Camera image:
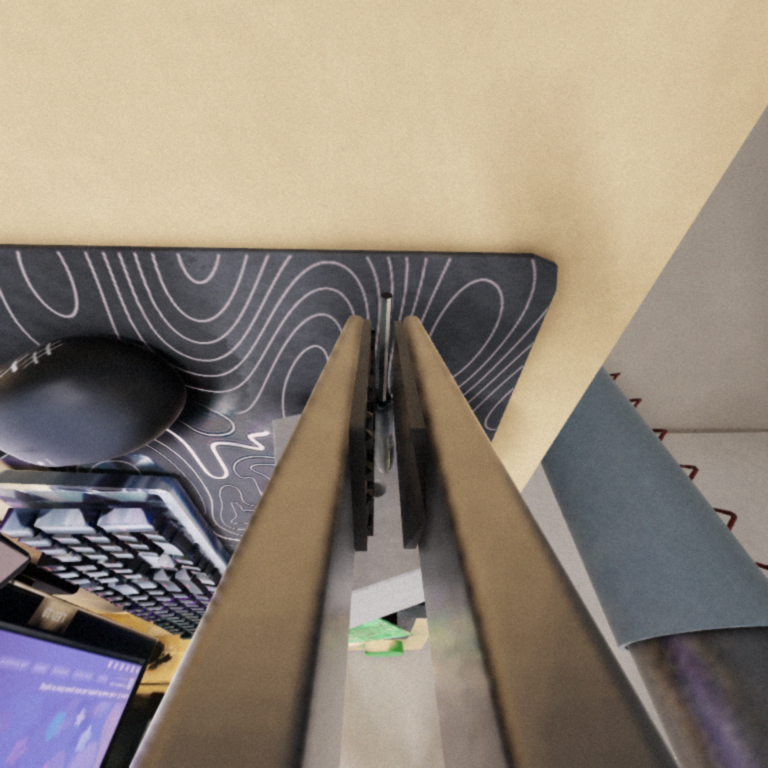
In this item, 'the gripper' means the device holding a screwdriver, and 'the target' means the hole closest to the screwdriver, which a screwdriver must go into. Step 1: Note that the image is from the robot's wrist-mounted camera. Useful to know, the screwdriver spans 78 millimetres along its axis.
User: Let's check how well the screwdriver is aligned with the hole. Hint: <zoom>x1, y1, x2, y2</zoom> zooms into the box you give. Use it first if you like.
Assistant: <zoom>340, 400, 460, 520</zoom>
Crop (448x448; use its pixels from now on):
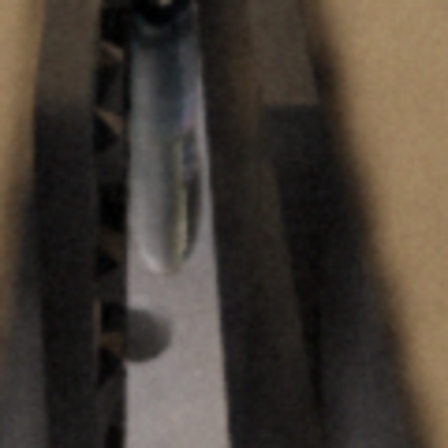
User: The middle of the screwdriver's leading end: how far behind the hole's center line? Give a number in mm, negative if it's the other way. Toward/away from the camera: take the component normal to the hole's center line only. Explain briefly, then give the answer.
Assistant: Leading end at (166, 251), hole at (136, 328)
Gap along the axis ≈ 9.7 mm
Pushed straight in, it lands at (167, 301)
Its miss has a component of 26.1 px away from the viewer
Scale that way ≈ 8.64 px/mm
Offset = 26.1 / 8.64 = 3.0 mm
Answer: 3.0
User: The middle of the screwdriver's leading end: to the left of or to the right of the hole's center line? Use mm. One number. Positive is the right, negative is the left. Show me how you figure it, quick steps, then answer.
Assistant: Leading end at (166, 251), hole at (136, 328)
Gap along the axis ≈ 9.7 mm
Pushed straight in, it lands at (167, 301)
Its miss has a component of 30.9 px to the right
Scale that way ≈ 9.46 px/mm
Offset = 30.9 / 9.46 = 3.3 mm
Answer: 3.3
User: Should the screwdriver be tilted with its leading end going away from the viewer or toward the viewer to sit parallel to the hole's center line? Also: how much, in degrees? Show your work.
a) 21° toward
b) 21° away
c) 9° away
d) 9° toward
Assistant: Leading end at (166, 251)
30 mm back along its center line: (166, 102)
If it were straight, that would be at (165, 57)
The difference has a component of 42.4 px toward the viewer
At about 9.35 px/mm, that's 42.4 / 9.35 = 4.5 mm
Its tail end leans asin(4.5 / 30) = 9° that way, so its leading end points away from the viewer
Answer: d
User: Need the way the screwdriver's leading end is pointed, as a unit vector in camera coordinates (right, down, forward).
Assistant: [0.00, 0.61, 0.79]
